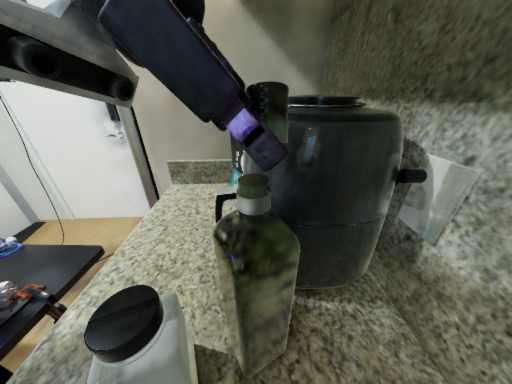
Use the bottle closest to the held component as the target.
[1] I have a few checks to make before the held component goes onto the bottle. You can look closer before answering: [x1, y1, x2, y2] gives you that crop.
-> [190, 60, 360, 230]
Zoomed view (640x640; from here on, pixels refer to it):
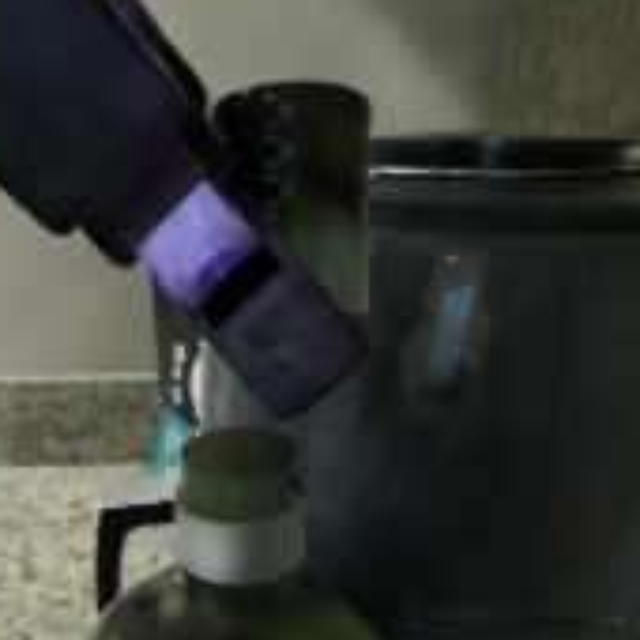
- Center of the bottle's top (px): (239, 450)
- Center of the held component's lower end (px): (292, 313)
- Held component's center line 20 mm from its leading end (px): (291, 208)
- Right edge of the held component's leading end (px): (367, 311)
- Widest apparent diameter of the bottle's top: 120 px
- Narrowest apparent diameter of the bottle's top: 50 px
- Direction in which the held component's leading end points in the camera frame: [0.02, 0.97, 0.24]
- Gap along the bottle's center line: 31.5 mm
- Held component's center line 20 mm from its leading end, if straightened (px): (294, 207)
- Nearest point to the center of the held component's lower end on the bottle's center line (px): (237, 310)
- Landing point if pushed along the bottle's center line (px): (288, 454)

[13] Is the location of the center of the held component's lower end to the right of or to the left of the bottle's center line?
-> Right

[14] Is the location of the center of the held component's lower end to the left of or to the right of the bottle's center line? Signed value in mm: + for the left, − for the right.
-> -11.2

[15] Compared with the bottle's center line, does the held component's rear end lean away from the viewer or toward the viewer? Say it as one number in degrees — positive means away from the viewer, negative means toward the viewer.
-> 14.3

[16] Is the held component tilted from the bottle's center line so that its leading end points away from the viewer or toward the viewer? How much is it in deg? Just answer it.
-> 14.3° toward

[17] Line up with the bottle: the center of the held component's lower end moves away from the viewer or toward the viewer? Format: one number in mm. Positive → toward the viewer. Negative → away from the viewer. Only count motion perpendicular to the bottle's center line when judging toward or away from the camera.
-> -2.5

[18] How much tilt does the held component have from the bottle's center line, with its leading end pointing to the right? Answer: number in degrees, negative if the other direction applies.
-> 1.3
